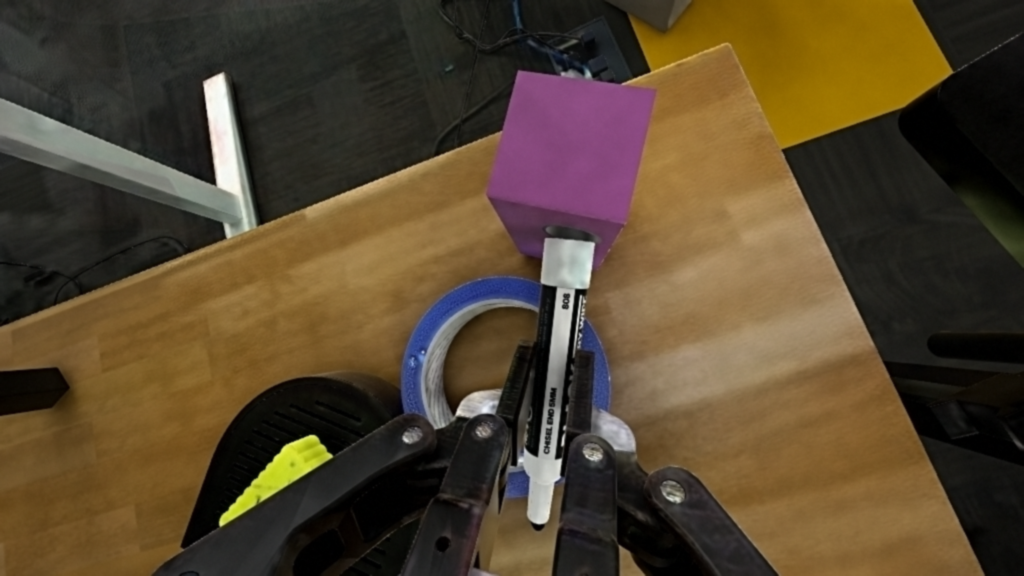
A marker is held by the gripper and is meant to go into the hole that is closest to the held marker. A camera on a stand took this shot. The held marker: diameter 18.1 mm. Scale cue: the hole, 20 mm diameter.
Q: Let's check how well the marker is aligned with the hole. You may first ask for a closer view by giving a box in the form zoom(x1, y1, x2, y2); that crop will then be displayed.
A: zoom(470, 150, 690, 370)
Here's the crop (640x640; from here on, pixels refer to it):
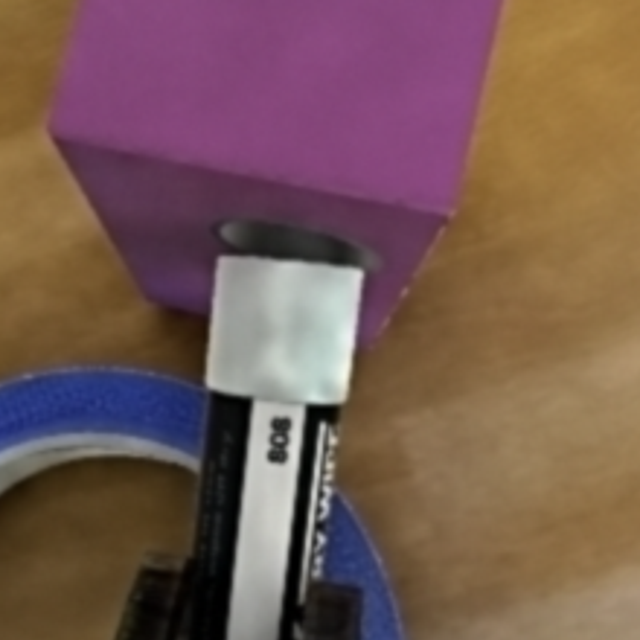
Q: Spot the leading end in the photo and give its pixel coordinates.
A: (290, 262)
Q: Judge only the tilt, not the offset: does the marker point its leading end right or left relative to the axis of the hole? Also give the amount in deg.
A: left, 7°
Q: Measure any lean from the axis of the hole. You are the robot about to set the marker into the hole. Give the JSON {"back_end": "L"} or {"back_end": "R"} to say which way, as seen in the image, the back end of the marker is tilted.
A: {"back_end": "R"}
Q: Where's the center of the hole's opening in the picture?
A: (295, 248)
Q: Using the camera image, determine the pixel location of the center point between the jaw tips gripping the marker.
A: (247, 627)
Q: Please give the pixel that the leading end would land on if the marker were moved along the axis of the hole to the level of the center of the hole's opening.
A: (295, 241)
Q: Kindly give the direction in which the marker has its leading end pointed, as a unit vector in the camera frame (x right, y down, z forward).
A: [0.10, -0.99, -0.12]
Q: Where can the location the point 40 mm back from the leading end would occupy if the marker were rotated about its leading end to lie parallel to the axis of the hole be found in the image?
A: (214, 572)
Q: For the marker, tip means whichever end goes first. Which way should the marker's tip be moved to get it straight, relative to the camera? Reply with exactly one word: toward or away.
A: away
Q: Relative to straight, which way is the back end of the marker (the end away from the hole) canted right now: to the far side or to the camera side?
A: Far side
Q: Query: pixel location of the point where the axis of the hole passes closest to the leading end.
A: (290, 268)
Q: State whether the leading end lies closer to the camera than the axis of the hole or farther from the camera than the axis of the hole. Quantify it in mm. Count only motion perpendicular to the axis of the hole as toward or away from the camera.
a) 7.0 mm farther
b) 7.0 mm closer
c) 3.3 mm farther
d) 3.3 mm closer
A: d
